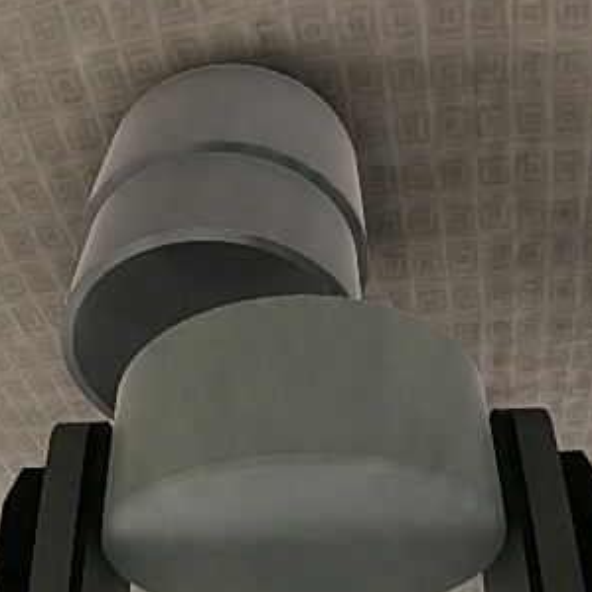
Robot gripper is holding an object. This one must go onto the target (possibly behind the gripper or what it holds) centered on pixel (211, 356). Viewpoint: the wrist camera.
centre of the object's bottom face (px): (300, 415)
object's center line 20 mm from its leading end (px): (304, 547)
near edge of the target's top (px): (210, 227)
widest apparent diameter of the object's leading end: 365 px
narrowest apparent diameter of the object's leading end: 203 px
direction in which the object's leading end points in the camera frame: [-0.02, -0.88, 0.48]
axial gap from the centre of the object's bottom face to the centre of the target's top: 8.6 mm
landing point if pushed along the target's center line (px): (300, 372)
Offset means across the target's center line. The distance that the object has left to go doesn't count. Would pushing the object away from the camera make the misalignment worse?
Yes
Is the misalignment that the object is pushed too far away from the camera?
Yes
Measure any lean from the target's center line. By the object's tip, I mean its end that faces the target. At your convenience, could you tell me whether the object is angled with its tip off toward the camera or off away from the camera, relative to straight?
Toward
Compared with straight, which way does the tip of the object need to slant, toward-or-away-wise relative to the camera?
Away from the camera
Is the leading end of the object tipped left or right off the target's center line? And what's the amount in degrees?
left, 1°
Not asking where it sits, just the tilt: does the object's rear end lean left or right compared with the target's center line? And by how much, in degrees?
right, 1°
